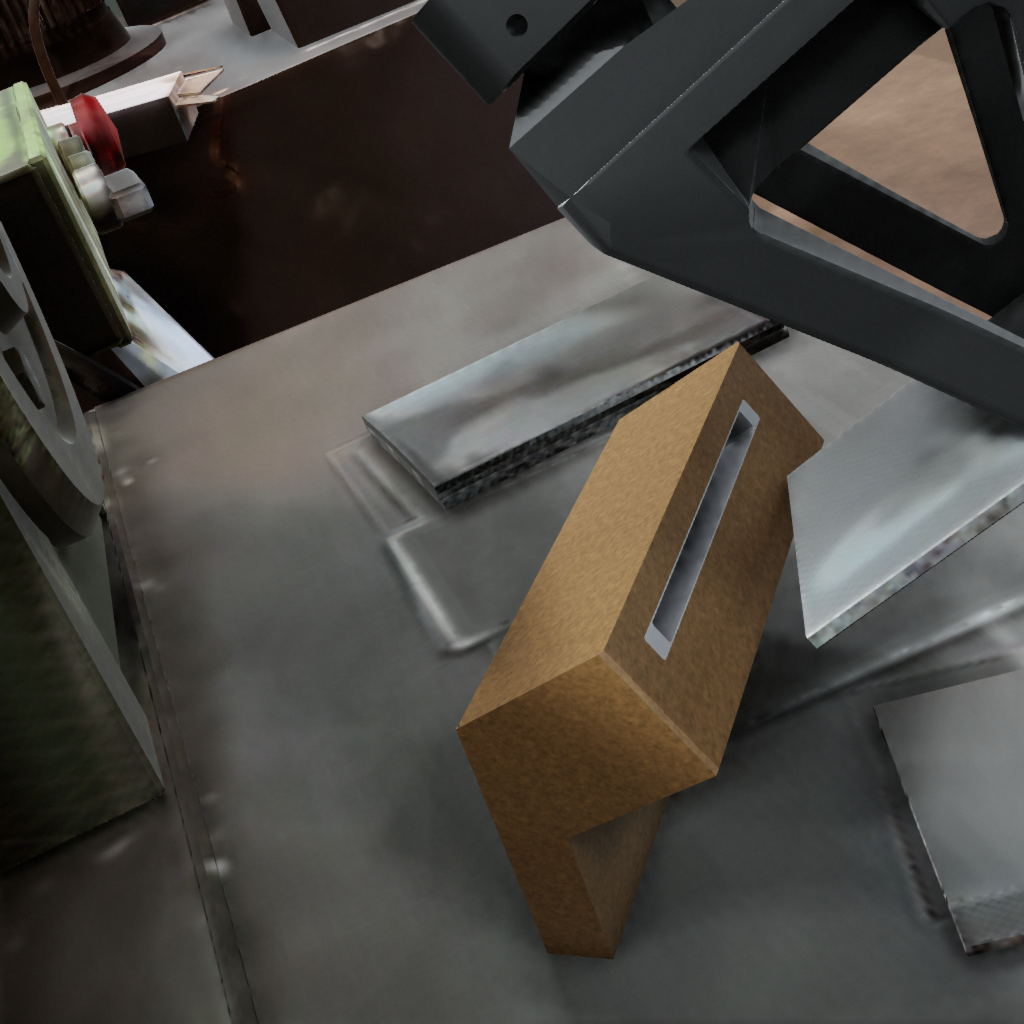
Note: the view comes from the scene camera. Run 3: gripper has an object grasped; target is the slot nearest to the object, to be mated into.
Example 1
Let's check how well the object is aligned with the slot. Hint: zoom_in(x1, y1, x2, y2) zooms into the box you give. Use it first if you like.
zoom_in(470, 410, 1020, 960)
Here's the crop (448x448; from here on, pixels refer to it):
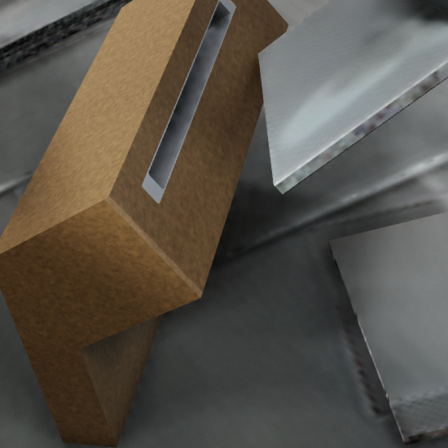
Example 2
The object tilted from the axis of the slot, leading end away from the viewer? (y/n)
no
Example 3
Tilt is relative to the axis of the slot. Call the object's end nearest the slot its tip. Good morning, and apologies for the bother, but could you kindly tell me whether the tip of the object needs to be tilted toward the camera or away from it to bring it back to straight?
Away
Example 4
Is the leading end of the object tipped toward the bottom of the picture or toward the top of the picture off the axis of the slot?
down
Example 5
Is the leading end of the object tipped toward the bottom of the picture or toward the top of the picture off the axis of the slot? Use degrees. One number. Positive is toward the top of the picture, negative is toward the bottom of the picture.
-8.5
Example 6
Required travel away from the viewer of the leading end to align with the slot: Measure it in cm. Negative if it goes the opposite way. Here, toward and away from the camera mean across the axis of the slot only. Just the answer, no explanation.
-0.37
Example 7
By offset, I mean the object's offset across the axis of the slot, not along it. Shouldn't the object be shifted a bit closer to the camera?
Yes
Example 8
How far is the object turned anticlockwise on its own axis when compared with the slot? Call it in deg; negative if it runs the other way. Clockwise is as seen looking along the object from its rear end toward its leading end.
-0.1
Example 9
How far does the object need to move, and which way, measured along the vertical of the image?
12.7 mm toward the top
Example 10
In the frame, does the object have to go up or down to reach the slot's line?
It has to go up in the frame.
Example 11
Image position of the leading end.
[269, 116]
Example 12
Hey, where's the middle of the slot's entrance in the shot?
[194, 86]
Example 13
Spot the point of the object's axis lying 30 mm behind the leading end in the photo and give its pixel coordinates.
[391, 25]
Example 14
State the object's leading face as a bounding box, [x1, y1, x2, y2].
[258, 53, 283, 194]
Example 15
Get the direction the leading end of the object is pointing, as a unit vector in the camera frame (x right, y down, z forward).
[-0.71, 0.60, 0.37]
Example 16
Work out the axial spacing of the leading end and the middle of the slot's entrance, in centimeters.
0.98 cm
